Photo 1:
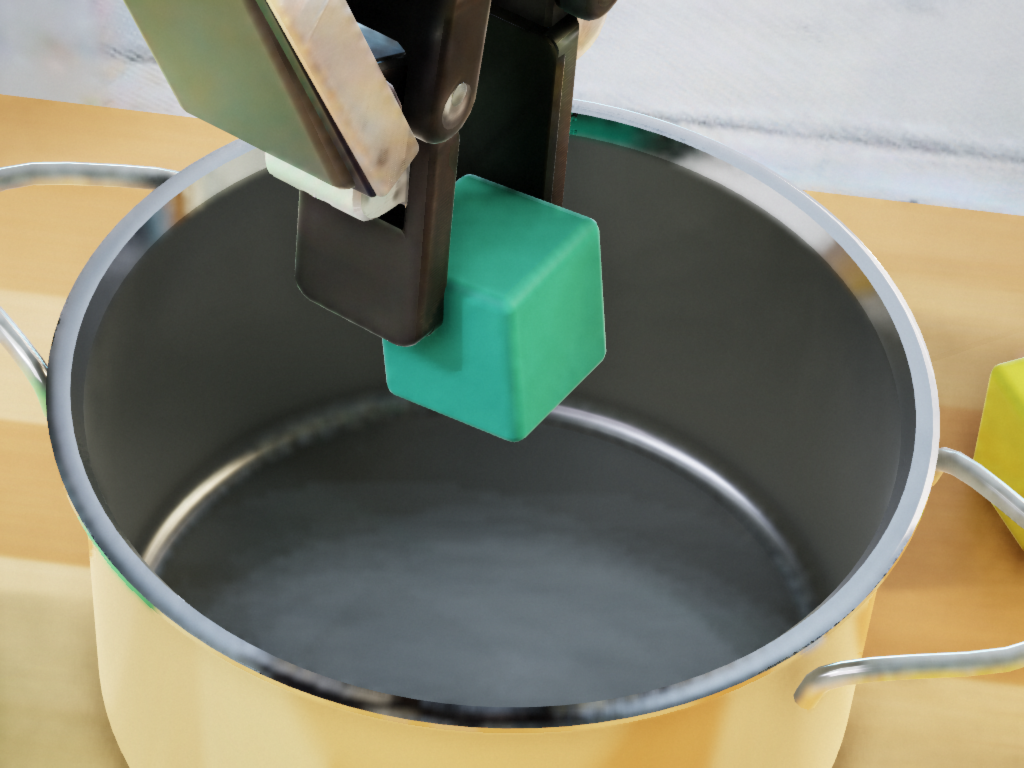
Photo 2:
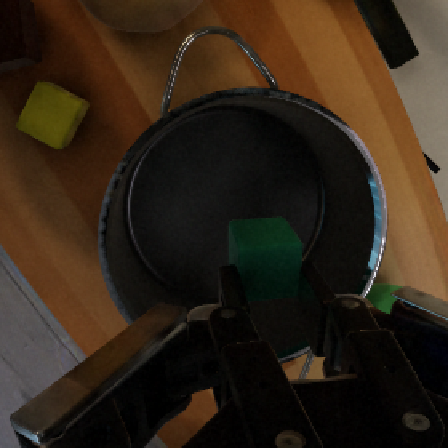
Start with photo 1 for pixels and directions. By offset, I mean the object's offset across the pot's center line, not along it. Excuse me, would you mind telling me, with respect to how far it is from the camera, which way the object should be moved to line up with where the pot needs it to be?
Farther from the camera

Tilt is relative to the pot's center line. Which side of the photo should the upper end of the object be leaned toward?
The right.

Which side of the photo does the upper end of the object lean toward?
The left.

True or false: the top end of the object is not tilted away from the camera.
False

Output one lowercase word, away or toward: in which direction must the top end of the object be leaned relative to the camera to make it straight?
toward
